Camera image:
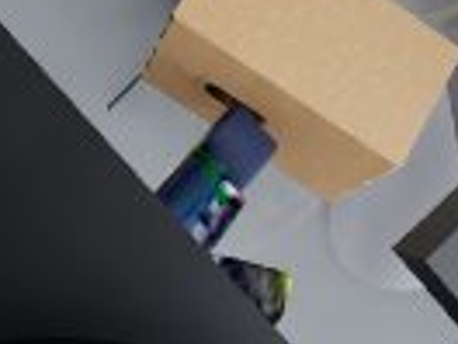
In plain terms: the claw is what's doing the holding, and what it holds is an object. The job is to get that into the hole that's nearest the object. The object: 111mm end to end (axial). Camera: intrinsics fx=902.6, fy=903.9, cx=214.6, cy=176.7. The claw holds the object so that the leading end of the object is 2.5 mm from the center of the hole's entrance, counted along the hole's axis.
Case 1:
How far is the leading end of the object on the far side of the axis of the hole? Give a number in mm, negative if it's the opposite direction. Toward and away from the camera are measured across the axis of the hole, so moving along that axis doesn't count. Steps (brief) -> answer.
Leading end at [255, 126], hole at [235, 105]
Gap along the axis ≈ 2.5 mm
Pushed straight in, it lands at [261, 117]
Its miss has a component of 3.5 px towards the camera
Scale that way ≈ 1.77 px/mm
Offset = 3.5 / 1.77 = 2.0 mm
Answer: -2.0
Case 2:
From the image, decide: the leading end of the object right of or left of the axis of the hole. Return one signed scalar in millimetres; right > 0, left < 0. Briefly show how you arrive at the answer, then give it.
Leading end at [255, 126], hole at [235, 105]
Gap along the axis ≈ 2.5 mm
Pushed straight in, it lands at [261, 117]
Its miss has a component of 27.9 px right
Scale that way ≈ 4.56 px/mm
Offset = 27.9 / 4.56 = 6.1 mm
Answer: 6.1
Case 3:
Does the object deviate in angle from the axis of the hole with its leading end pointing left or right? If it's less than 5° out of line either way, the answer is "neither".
right
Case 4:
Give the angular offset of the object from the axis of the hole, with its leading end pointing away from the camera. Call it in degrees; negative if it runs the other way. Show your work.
If it were straight, the object would be seen about 68° from end-on
It's seen about 58° from end-on
Its back end leans 68 - 58 = 10° towards the camera, so its leading end points away from the camera
Answer: 10
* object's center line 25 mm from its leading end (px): [186, 203]
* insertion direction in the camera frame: [0.49, -0.81, 0.31]
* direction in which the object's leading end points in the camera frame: [0.59, -0.66, 0.47]
